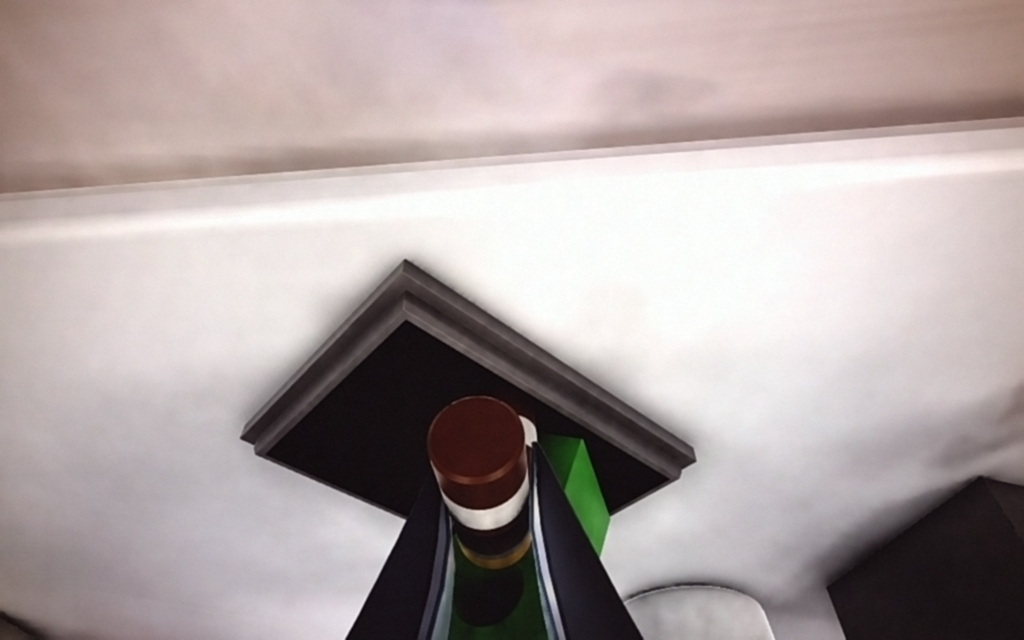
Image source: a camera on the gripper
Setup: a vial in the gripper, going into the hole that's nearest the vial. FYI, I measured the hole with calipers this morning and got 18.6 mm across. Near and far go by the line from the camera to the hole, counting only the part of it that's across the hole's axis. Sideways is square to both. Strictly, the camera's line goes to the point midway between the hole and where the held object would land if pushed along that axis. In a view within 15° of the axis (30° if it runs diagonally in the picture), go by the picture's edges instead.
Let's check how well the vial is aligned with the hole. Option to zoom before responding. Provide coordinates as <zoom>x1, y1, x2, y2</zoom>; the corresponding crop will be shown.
<zoom>320, 230, 730, 640</zoom>
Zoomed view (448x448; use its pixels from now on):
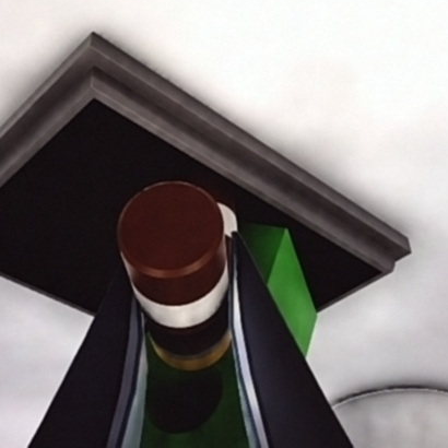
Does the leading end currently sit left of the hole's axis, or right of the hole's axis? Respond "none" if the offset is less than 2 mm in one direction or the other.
Right
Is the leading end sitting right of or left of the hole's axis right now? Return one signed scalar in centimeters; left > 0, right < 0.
-0.82
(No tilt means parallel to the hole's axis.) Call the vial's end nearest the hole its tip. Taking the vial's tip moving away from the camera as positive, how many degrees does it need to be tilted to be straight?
-15°
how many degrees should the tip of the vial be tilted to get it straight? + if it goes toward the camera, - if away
+15°
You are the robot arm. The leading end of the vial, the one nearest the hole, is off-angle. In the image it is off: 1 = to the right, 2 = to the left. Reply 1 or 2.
2
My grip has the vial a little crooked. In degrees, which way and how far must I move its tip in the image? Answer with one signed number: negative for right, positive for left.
-6°
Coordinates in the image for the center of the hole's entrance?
x=181, y=389
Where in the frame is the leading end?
x=191, y=329
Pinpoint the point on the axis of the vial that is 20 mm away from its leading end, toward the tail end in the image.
x=182, y=287
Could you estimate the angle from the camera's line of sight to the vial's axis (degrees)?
21
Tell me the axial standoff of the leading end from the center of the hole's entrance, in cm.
2.31
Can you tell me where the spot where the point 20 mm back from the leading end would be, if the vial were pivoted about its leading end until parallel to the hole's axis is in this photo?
x=158, y=272
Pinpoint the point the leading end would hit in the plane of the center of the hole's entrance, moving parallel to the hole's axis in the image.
x=222, y=382
